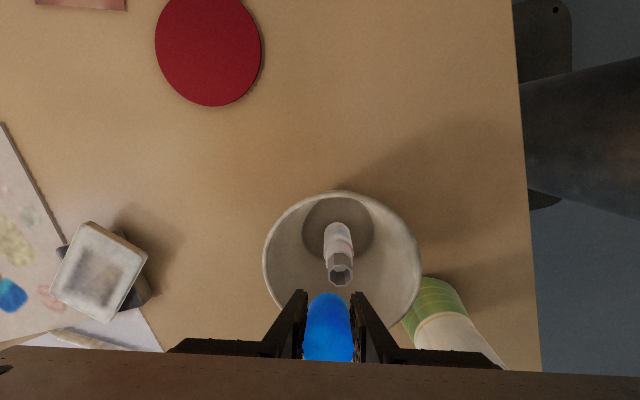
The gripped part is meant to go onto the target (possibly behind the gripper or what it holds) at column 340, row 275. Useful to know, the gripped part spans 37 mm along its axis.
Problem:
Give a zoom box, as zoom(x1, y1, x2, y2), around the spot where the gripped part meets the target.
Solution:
zoom(240, 230, 410, 400)
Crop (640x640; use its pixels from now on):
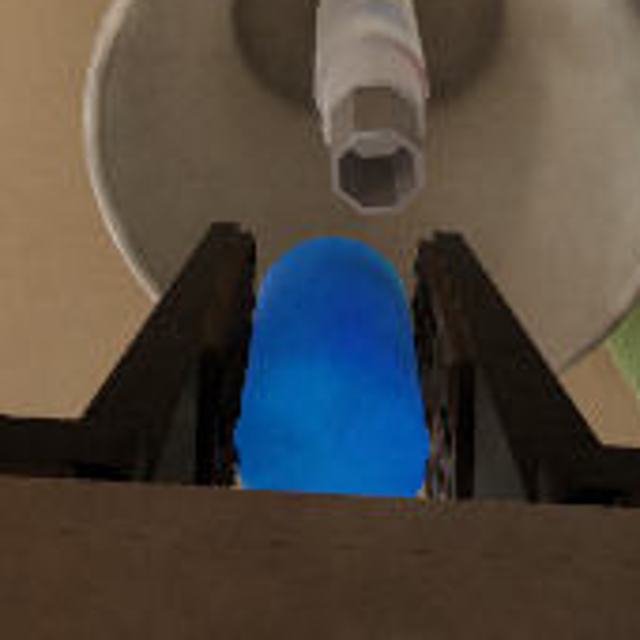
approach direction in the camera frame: [0.03, -0.25, 0.97]
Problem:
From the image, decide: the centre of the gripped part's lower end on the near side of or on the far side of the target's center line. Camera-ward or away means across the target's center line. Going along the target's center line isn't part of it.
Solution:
far side
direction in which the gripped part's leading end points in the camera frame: [0.03, -0.06, 1.00]
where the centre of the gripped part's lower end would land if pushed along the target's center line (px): (332, 186)
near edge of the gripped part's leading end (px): (329, 235)
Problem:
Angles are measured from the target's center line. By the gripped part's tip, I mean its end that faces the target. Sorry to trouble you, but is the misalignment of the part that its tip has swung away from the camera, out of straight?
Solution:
Yes
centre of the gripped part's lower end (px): (332, 310)
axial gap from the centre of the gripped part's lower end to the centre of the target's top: 36.2 mm
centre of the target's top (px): (377, 172)
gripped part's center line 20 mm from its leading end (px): (331, 379)
